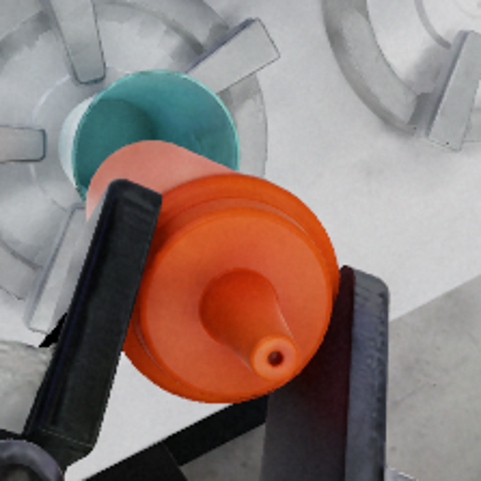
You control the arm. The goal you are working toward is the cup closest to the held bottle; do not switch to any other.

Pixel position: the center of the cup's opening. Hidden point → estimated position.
(158, 158)

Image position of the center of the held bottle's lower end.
(151, 206)

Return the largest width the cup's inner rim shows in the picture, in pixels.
167 px

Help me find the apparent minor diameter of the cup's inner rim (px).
159 px

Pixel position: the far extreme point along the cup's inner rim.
(231, 184)

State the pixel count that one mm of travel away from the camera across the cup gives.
3.5

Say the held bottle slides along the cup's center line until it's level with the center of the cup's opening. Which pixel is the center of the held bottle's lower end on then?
(142, 201)

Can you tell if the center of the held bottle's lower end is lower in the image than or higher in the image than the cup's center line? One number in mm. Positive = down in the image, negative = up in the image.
12.9

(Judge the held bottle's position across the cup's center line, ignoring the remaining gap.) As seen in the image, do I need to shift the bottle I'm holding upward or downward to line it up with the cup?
upward

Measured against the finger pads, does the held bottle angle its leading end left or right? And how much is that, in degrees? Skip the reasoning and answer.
right, 2°

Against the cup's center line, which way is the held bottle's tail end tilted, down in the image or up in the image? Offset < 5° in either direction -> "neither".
neither

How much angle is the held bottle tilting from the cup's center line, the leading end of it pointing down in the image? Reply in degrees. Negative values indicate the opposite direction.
-4

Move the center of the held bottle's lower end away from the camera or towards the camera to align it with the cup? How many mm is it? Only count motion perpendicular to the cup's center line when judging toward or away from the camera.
away, 0.2 mm

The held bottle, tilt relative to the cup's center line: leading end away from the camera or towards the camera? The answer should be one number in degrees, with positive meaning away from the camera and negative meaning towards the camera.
7

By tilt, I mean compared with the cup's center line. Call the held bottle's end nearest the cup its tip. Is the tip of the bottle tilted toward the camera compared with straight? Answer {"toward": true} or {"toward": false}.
{"toward": false}
